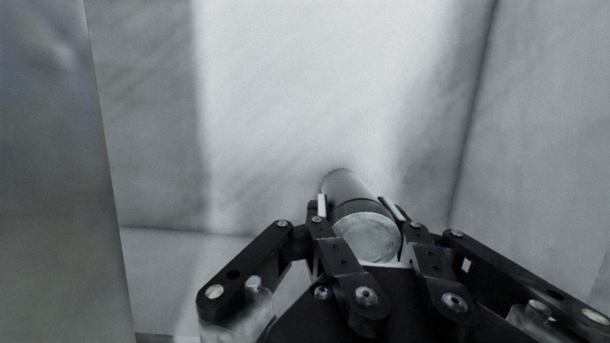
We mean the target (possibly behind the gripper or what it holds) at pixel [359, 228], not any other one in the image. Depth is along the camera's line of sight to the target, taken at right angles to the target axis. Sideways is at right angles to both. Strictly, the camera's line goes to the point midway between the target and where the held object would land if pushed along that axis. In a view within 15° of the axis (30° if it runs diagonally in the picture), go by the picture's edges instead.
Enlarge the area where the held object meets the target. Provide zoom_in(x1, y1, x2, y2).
zoom_in(310, 160, 430, 280)
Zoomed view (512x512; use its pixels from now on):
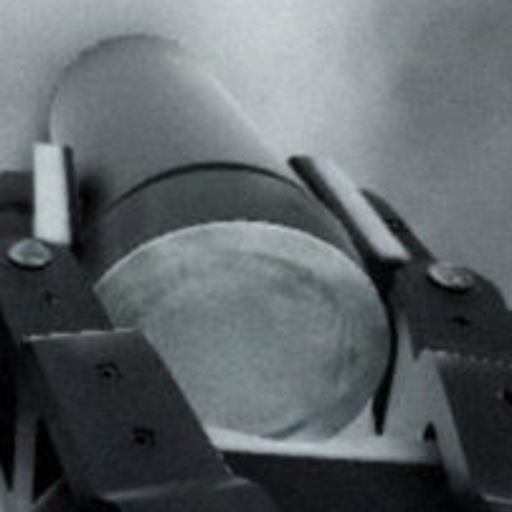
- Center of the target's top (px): x=211, y=291
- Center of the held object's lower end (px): x=211, y=293
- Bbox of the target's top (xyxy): [73, 161, 350, 413]
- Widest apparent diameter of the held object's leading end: 292 px
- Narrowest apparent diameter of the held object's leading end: 231 px
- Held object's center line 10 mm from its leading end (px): x=223, y=341
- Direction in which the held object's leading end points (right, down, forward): [0.06, -0.40, 0.92]
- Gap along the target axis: 5 mm
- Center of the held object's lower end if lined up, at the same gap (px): x=217, y=307
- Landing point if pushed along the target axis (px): x=205, y=278
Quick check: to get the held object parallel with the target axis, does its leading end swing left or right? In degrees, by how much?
6 degrees left
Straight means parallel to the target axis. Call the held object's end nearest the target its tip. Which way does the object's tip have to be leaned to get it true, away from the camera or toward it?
Away
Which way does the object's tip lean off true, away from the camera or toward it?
Toward
